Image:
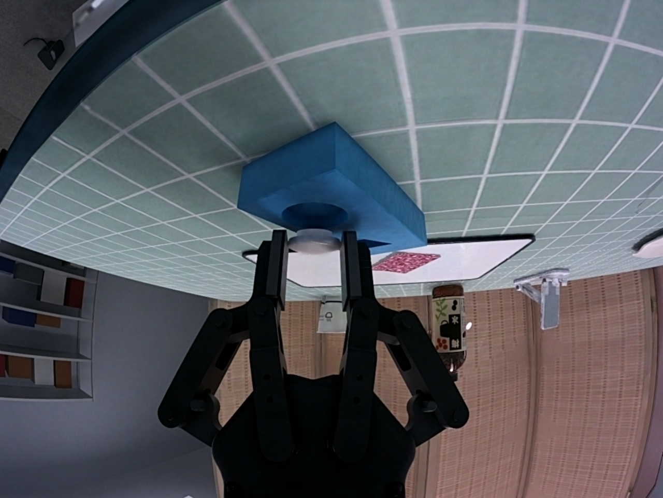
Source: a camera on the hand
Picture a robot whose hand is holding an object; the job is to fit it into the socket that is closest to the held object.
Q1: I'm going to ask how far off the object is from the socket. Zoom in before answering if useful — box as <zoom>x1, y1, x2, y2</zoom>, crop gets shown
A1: <zoom>270, 150, 390, 270</zoom>
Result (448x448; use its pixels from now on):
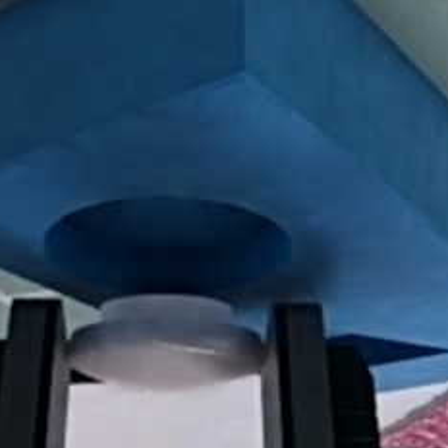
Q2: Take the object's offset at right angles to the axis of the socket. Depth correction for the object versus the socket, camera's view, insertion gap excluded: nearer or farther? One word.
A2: nearer
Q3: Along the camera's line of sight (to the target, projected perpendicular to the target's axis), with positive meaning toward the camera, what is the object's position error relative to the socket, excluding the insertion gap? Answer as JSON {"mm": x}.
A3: {"mm": -17}
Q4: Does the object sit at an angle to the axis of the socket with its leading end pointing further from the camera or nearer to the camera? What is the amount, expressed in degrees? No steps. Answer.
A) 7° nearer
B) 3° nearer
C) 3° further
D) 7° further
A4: A
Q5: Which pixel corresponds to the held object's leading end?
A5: [166, 309]
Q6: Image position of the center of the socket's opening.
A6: [167, 250]
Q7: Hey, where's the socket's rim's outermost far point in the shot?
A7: [166, 293]
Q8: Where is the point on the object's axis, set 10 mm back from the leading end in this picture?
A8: [165, 377]
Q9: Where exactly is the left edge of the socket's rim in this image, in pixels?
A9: [43, 248]
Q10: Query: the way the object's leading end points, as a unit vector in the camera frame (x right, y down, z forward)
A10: [0.00, -0.99, 0.15]
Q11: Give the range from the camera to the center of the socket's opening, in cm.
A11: 14.2 cm
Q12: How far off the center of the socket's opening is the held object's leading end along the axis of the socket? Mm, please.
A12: 2 mm
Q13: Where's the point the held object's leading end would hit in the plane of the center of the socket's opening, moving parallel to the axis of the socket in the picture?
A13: [166, 293]
